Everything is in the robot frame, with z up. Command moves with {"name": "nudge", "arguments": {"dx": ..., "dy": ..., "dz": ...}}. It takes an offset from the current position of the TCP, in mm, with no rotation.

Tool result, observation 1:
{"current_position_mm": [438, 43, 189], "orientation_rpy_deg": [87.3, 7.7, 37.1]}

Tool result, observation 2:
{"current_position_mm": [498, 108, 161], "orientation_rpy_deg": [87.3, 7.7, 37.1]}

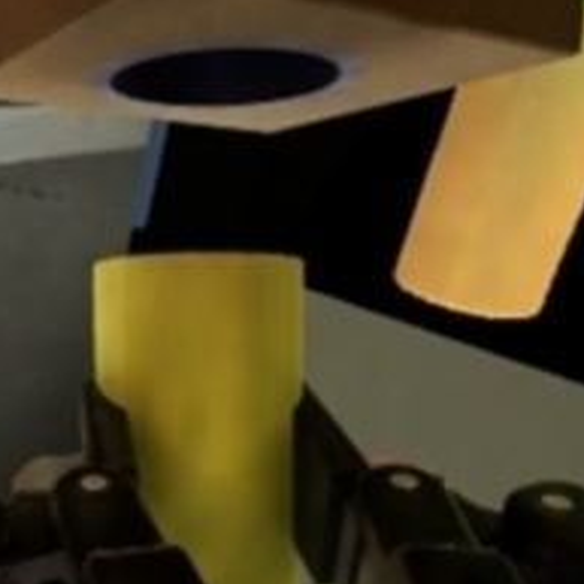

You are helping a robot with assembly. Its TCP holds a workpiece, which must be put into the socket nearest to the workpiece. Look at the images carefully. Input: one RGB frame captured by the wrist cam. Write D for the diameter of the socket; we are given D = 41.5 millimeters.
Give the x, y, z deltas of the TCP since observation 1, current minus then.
[60, 65, -28]
